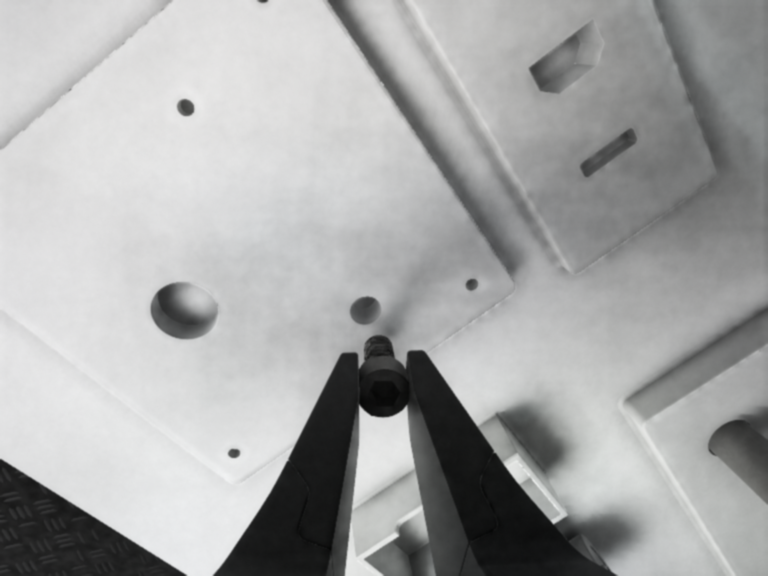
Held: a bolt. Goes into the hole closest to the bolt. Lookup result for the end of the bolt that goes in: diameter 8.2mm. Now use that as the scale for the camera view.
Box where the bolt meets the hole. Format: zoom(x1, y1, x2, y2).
zoom(300, 230, 470, 400)
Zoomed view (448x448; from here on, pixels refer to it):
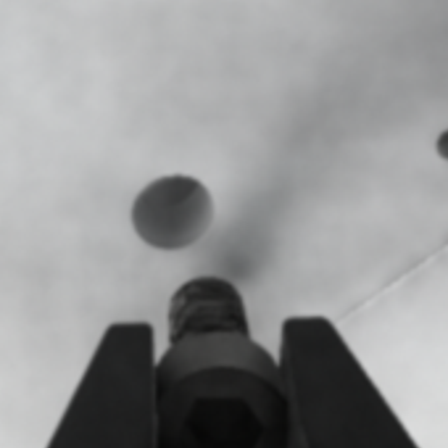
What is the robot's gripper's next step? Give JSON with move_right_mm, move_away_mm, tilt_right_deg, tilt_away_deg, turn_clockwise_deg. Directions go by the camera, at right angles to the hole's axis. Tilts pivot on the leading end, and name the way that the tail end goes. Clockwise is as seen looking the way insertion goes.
{"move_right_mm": -0.3, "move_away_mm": -9.5, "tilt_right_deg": 4, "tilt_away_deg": 10, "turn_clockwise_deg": 0}
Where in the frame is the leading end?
(205, 310)
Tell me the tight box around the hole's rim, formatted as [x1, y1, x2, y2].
[133, 176, 214, 249]
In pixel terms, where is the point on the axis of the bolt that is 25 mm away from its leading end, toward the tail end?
(219, 415)
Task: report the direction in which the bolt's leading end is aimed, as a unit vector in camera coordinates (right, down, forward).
[-0.06, -0.27, 0.96]
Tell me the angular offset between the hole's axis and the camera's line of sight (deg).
28°
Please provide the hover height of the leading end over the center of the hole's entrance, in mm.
5.6 mm
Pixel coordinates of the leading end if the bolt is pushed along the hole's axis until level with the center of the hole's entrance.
(198, 284)
